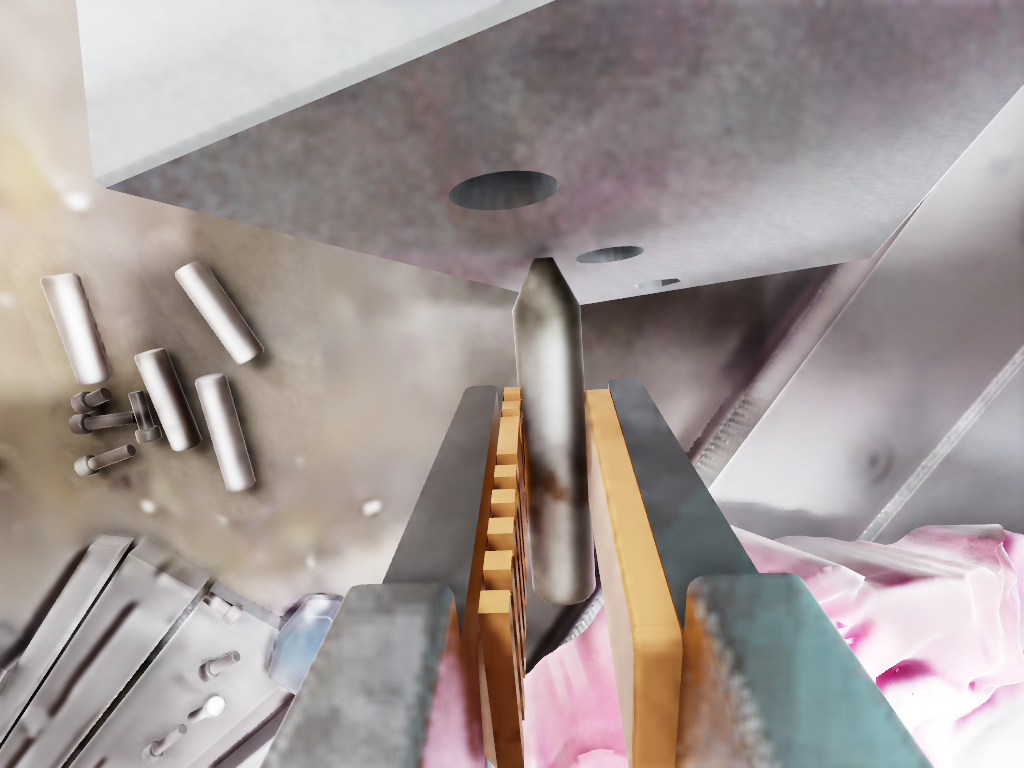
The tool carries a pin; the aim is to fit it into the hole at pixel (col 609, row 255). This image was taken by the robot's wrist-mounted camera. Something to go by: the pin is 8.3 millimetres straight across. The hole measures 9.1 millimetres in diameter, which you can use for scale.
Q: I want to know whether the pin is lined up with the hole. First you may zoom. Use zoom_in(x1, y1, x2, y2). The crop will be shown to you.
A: zoom_in(370, 190, 760, 580)
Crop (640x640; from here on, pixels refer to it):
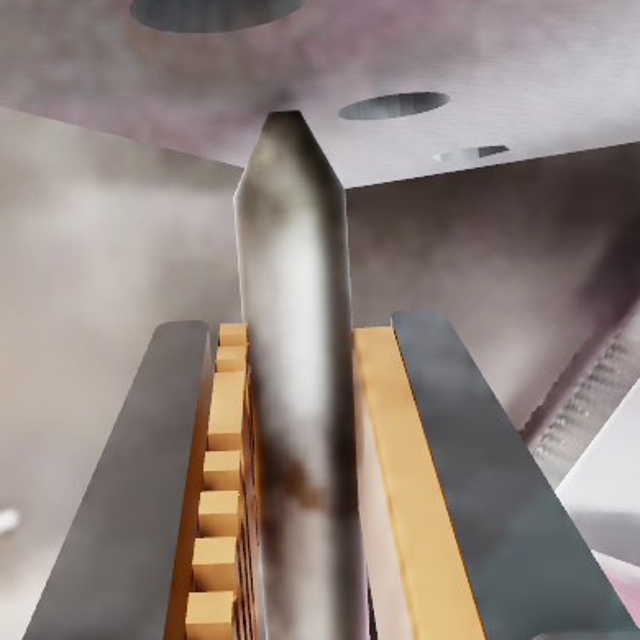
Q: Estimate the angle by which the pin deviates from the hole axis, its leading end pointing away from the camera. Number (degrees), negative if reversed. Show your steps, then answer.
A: If it were straight, the pin would be seen about 78° from end-on
It's seen about 87° from end-on
Its tail end leans 87 - 78 = 9° farther from the camera, so its leading end points closer to the camera
=> -9
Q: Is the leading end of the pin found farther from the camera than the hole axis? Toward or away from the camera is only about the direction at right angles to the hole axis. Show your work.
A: Leading end at (283, 111), hole at (393, 107)
Gap along the axis ≈ 0.9 mm
Pushed straight in, it lands at (282, 99)
Its miss has a component of 21.9 px closer to the camera
Scale that way ≈ 2.83 px/mm
Offset = 21.9 / 2.83 = 7.7 mm
=> no
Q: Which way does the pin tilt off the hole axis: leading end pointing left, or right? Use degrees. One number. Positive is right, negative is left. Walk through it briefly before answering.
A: Leading end at (283, 111)
30 mm back along its center line: (308, 496)
If it were straight, that would be at (324, 513)
The difference has a component of 18.1 px left
At about 13.02 px/mm, that's 18.1 / 13.02 = 1.4 mm
Its tail end leans asin(1.4 / 30) = 3° that way, so its leading end points right
=> 3
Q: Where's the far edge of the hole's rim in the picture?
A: (391, 118)
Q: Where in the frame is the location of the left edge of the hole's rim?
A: (336, 114)
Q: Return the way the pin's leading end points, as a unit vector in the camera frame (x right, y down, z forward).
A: [-0.07, -0.98, -0.16]
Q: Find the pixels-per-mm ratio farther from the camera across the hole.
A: 2.7
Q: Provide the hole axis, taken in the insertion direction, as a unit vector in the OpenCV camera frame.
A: [-0.10, -0.99, 0.00]
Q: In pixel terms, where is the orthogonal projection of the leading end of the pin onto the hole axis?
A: (394, 118)
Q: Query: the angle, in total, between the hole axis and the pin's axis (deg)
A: 9 degrees
